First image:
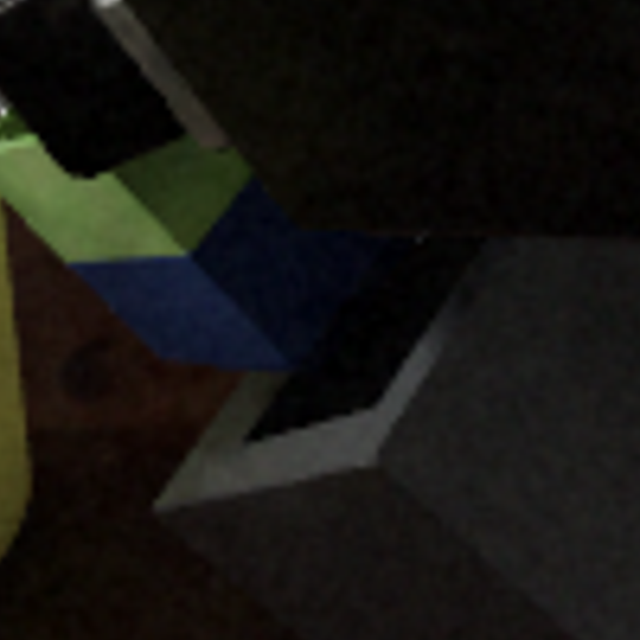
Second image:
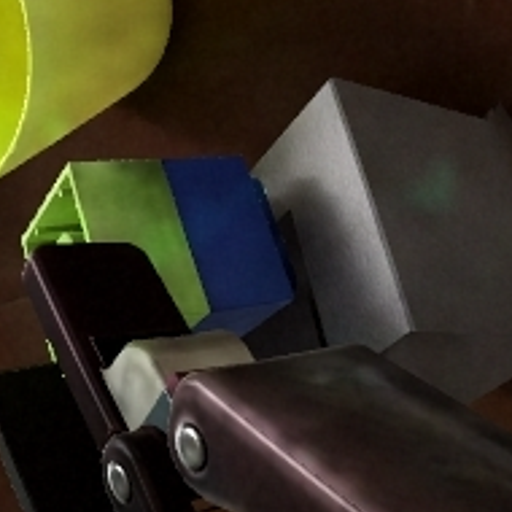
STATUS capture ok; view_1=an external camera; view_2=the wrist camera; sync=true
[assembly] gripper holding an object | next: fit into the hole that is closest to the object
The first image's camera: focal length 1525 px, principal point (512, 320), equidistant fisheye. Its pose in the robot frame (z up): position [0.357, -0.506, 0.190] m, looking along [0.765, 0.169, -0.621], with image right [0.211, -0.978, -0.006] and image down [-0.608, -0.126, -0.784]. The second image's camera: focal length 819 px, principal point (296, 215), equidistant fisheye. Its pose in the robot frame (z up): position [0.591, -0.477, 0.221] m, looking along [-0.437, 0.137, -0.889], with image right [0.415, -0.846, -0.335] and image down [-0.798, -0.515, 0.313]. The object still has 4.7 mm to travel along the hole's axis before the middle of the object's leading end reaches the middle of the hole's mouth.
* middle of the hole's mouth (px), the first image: (371, 326)
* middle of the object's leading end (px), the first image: (317, 294)
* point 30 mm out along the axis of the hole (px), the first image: (195, 157)
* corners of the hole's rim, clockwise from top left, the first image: (368, 262), (512, 199), (376, 407), (239, 446)
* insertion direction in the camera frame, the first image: [0.67, 0.66, 0.34]
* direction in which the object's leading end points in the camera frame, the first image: [0.55, 0.66, 0.51]
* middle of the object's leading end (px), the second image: (248, 256)
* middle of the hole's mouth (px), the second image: (267, 313)
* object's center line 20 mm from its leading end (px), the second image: (167, 265)
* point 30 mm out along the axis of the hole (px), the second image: (139, 304)
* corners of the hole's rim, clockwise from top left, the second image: (290, 207), (328, 350), (245, 413), (217, 283)
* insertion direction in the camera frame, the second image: [0.82, 0.12, 0.56]
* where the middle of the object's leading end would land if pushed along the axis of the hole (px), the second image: (266, 258)
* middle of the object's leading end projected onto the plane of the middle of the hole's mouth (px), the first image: (343, 318)

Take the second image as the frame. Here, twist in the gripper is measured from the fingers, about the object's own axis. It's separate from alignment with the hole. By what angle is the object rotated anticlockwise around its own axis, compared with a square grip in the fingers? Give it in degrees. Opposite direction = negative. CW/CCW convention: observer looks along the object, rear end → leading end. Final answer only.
-19.4

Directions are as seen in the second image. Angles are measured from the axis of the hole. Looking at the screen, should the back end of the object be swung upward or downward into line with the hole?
upward

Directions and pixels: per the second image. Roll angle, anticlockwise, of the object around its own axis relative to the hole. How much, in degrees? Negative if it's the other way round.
-5.4

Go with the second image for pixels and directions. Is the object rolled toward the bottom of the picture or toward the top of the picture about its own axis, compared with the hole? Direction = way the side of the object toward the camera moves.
down

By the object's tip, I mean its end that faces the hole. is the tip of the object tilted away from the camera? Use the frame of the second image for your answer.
yes

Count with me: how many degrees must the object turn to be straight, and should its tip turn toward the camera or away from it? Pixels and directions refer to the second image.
4.1 degrees, toward the camera.
